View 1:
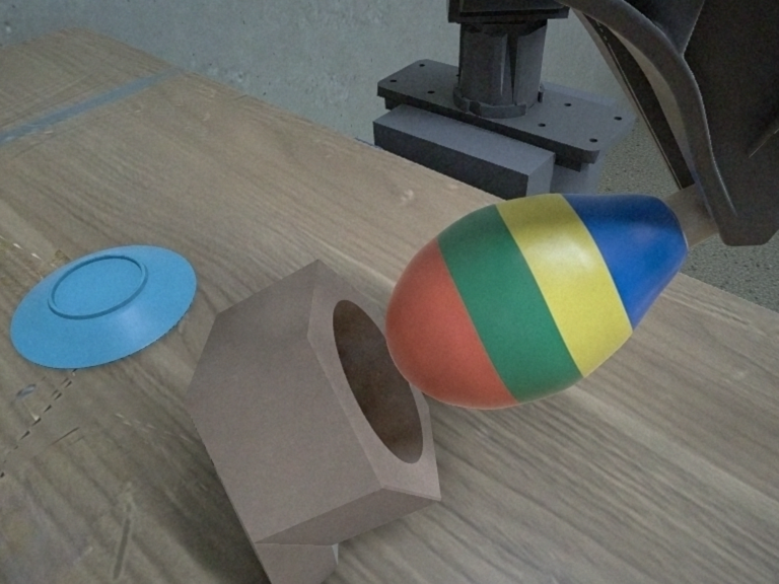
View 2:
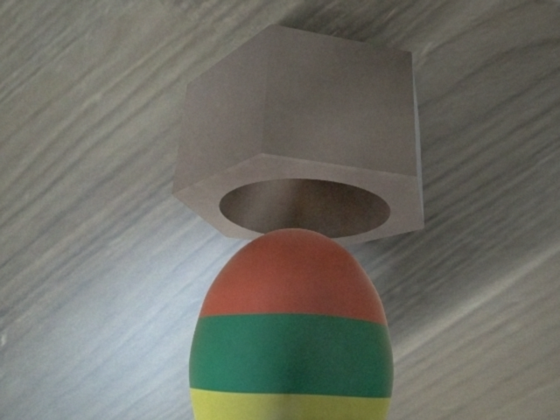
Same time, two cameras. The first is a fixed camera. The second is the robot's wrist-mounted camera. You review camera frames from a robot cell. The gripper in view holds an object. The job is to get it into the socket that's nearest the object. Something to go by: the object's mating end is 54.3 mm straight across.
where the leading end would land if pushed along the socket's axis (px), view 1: [368, 371]
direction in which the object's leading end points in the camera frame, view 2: [0.04, -0.94, 0.34]
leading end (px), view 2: [295, 231]
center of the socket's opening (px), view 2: [303, 213]
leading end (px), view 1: [394, 358]
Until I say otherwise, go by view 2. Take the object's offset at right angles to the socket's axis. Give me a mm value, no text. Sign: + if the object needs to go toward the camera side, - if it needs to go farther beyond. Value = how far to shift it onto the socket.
-8.5
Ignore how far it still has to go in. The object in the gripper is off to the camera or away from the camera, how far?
To the camera, 8.5 mm.
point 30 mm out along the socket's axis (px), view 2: [300, 303]
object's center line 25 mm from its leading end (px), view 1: [468, 323]
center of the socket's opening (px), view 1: [380, 378]
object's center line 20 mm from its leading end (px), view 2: [293, 295]
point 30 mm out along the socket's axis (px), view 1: [464, 338]
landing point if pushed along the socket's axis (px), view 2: [296, 203]
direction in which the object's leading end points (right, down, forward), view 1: [-0.87, 0.45, 0.22]
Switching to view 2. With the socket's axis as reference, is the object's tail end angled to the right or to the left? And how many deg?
1° right
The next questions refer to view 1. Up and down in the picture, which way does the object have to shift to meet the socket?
Down
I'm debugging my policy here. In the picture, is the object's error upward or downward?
Upward
